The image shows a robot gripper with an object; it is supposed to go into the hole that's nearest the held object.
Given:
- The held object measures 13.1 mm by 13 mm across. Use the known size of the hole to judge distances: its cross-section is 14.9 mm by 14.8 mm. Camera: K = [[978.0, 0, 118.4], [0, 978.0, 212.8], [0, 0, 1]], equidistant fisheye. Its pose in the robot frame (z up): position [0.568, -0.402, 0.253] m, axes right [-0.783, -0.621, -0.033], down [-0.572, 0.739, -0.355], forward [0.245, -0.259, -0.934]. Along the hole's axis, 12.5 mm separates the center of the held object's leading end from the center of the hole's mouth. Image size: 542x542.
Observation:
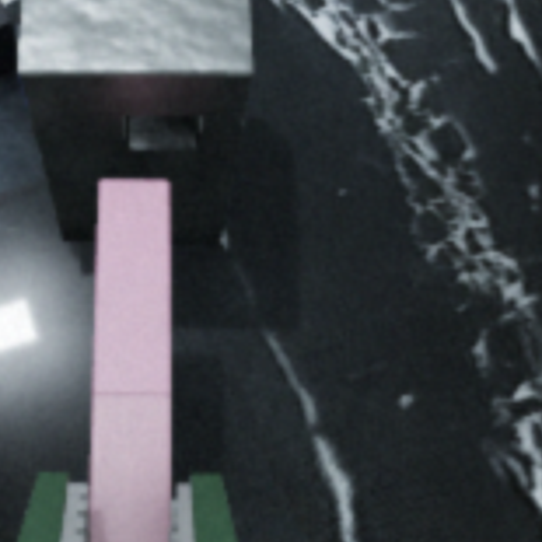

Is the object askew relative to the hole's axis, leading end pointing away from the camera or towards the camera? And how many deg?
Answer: away, 10°
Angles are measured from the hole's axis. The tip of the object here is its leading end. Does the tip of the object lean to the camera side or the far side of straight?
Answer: It leans to the far side, by 10°.
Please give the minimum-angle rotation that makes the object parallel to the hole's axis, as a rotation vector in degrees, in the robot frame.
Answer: [-8, -6, -1]
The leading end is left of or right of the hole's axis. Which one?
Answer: left
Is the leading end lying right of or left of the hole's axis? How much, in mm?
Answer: left, 5.4 mm
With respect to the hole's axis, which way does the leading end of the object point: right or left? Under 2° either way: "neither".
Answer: neither
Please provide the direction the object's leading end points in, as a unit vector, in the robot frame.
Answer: [0.60, -0.78, -0.18]
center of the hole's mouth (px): (162, 132)
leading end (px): (133, 196)
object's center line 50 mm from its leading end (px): (130, 448)
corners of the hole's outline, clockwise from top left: (122, 115), (202, 116), (199, 149), (125, 148)
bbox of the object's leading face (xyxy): [98, 177, 169, 214]
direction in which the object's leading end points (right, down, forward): [0.02, -0.85, 0.52]
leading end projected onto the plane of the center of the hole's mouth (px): (134, 137)
